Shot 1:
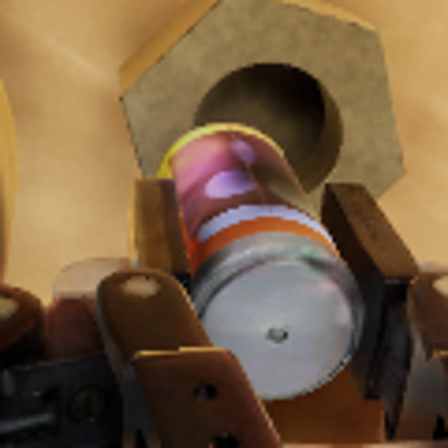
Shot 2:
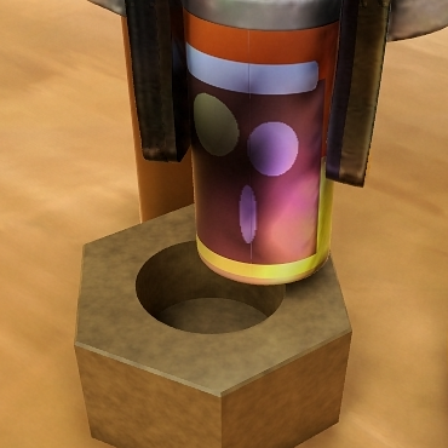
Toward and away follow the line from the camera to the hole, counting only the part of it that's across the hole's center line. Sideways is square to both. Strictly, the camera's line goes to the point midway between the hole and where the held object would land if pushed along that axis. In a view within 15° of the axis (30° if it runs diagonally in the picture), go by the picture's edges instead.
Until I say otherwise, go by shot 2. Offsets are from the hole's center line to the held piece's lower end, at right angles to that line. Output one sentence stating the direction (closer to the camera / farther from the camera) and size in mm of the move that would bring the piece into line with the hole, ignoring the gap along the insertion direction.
Move it 7.9 mm closer to the camera.
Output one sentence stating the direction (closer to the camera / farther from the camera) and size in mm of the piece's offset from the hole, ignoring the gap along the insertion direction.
The piece is 7.9 mm farther from the camera.
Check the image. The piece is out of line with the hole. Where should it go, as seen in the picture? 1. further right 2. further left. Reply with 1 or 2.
2
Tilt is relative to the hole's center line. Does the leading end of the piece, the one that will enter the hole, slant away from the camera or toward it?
toward
